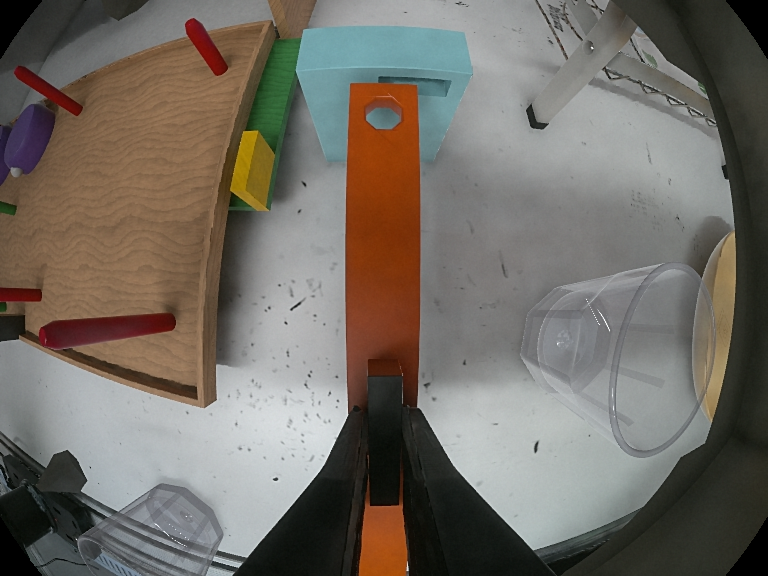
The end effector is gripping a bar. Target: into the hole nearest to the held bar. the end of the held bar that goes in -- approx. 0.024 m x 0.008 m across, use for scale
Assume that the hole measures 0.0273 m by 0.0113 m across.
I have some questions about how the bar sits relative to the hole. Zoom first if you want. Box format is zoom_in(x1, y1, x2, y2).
zoom_in(160, 10, 520, 370)
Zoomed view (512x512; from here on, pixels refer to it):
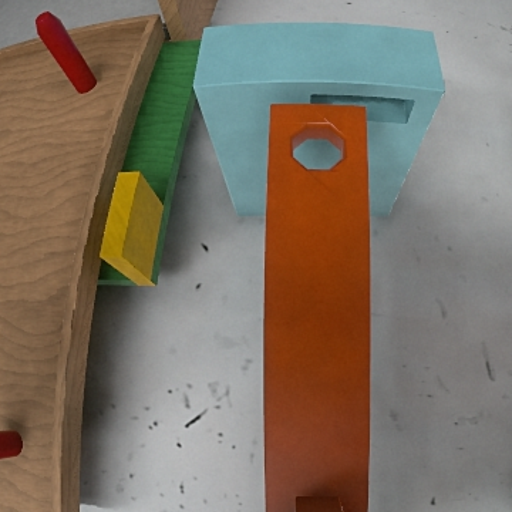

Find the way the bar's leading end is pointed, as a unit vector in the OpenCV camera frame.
[0.00, -1.00, -0.07]

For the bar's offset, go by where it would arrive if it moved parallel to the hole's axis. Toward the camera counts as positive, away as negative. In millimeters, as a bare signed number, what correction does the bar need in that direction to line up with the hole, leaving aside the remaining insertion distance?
-3.6

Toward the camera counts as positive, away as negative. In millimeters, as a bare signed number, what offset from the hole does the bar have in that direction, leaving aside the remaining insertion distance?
3.6

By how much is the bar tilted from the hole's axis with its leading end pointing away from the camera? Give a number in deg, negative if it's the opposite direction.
-5

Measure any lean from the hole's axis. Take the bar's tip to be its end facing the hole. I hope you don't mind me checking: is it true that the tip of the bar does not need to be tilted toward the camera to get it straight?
Yes

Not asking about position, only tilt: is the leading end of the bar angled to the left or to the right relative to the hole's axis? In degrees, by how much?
Right, 1 degree

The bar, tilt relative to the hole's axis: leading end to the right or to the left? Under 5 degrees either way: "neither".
neither

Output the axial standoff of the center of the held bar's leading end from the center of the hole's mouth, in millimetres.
3.5 mm

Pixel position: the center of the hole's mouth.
[361, 108]

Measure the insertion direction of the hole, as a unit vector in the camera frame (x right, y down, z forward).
[-0.01, -1.00, 0.03]

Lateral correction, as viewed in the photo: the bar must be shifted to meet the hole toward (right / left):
Right

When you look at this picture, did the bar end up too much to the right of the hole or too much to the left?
left

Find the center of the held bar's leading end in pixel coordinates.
[317, 111]

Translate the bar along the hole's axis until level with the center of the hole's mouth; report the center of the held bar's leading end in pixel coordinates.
[317, 101]
